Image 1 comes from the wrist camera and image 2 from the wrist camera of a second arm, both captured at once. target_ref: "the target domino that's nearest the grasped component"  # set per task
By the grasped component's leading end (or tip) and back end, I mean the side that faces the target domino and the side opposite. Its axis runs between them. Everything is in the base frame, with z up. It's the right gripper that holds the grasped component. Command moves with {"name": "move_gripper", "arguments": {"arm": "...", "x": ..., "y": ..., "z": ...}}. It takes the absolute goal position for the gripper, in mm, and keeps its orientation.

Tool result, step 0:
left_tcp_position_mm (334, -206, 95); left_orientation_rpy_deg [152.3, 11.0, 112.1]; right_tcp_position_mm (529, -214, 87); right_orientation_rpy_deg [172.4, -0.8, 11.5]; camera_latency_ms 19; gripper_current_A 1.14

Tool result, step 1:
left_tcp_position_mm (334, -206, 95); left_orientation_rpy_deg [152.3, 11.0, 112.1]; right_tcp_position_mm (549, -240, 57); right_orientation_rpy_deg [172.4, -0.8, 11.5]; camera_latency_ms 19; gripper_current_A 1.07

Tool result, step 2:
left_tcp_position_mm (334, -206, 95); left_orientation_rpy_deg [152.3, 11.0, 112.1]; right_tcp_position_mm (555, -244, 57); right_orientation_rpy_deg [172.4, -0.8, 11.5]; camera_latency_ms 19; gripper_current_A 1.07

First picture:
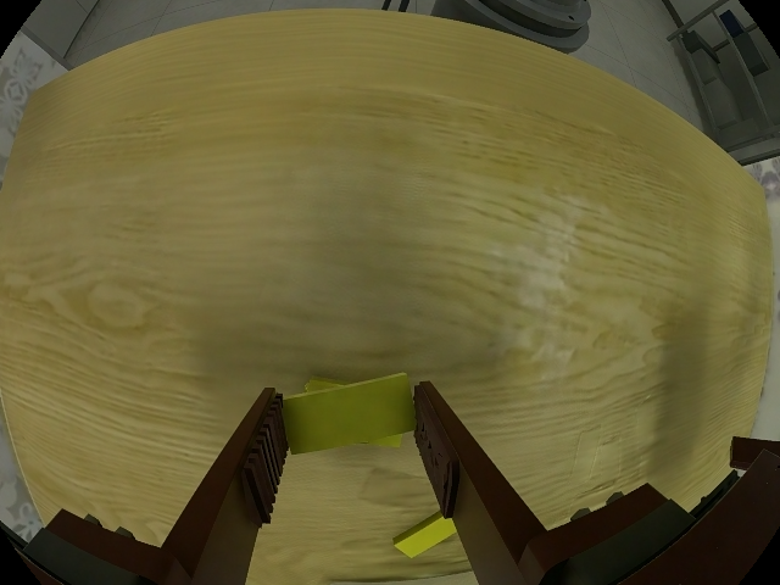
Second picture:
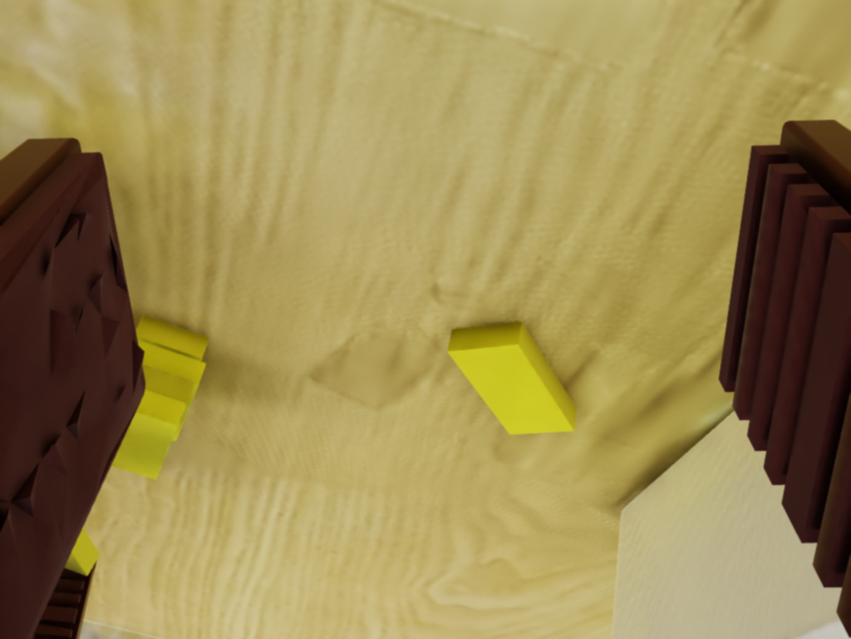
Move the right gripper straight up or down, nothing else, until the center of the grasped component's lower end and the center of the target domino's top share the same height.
{"name": "move_gripper", "arguments": {"arm": "right", "x": 555, "y": -244, "z": 33}}

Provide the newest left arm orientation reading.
[152.3, 11.0, 112.1]
